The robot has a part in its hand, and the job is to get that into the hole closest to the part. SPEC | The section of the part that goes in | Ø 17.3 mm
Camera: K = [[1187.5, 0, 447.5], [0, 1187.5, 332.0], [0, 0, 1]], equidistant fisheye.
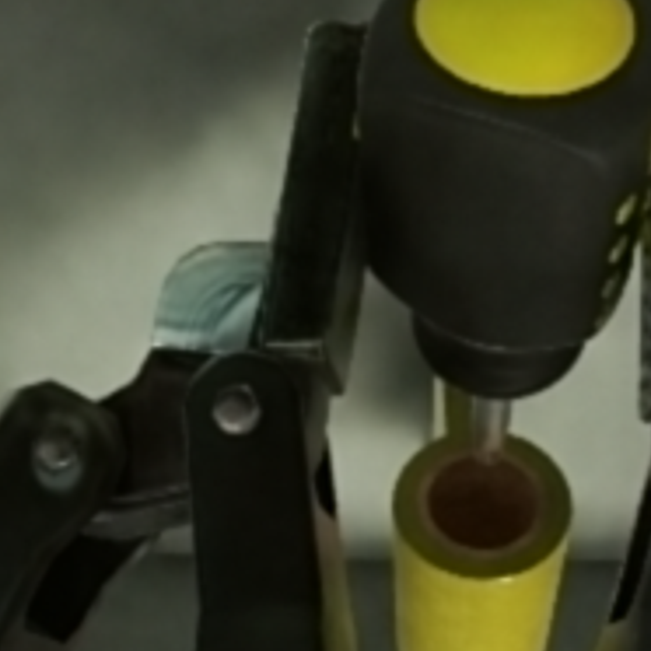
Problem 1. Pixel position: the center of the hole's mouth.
(482, 501)
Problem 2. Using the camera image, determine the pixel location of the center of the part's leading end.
(486, 461)
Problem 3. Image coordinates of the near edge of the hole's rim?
(478, 549)
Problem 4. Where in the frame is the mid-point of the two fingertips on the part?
(519, 74)
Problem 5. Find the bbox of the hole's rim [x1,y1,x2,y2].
[427, 455, 537, 549]
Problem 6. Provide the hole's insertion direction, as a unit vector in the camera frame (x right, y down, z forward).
[-0.02, 0.65, 0.76]
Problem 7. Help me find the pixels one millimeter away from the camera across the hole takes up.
4.8
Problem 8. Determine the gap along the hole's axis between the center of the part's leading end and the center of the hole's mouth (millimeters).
13.2
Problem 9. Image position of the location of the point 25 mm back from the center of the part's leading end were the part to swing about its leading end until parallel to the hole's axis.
(494, 368)
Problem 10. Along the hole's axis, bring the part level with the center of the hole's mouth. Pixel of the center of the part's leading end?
(483, 503)
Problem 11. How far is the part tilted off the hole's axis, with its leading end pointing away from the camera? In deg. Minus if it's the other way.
8.3
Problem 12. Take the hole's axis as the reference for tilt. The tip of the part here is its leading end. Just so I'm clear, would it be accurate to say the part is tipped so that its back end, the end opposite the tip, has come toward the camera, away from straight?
Yes
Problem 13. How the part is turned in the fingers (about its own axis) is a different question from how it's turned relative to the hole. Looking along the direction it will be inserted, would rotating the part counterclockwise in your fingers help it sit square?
Yes
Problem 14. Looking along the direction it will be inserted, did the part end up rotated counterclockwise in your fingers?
No
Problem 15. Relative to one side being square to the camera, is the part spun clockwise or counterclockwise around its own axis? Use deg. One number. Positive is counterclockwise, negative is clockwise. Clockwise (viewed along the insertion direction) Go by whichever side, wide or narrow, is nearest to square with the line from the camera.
-4.0
